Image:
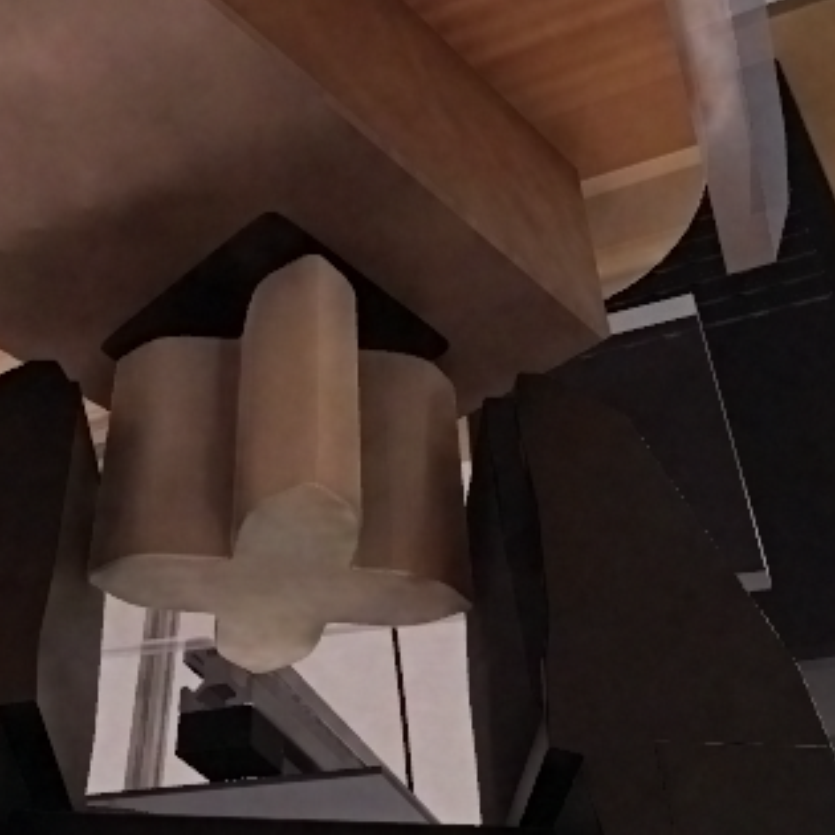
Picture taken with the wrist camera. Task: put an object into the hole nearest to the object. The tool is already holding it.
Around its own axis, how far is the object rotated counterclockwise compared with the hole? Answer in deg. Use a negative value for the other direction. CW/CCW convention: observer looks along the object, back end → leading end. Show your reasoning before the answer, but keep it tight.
Across its leading end, its midline runs from [191, 420] to [393, 322]
Matched to the hole, that would run from [203, 428] to [381, 312]
So it's rolled about 8° clockwise
Final answer: -8

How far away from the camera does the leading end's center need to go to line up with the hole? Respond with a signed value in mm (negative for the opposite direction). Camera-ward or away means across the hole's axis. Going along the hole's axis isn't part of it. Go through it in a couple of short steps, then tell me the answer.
Leading end at [286, 374], hole at [272, 347]
Gap along the axis ≈ 2.2 mm
Pushed straight in, it lands at [286, 358]
Its miss has a component of 10.2 px away from the camera
Scale that way ≈ 6.76 px/mm
Offset = 10.2 / 6.76 = 1.5 mm
Final answer: -1.5

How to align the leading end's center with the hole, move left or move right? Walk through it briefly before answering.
Leading end at [286, 374], hole at [272, 347]
Gap along the axis ≈ 2.2 mm
Pushed straight in, it lands at [286, 358]
Its miss has a component of 15.0 px right
Scale that way ≈ 10.04 px/mm
Offset = 15.0 / 10.04 = 1.5 mm
Final answer: Left

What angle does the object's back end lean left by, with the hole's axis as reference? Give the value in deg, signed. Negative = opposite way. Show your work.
Leading end at [286, 374]
20 mm back along its center line: [281, 548]
If it were straight, that would be at [278, 546]
The difference has a component of 3.8 px right
At about 11.37 px/mm, that's 3.8 / 11.37 = 0.3 mm
Its back end leans asin(0.3 / 20) = 1° that way, so its leading end points left
Final answer: -1

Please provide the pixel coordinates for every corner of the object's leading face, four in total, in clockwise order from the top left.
[109, 360], [315, 245], [460, 388], [263, 473]

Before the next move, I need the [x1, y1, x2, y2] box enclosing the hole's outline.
[93, 204, 457, 456]

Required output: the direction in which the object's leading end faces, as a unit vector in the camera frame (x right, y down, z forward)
[0.05, -0.81, 0.58]

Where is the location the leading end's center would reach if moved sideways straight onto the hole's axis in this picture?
[271, 363]
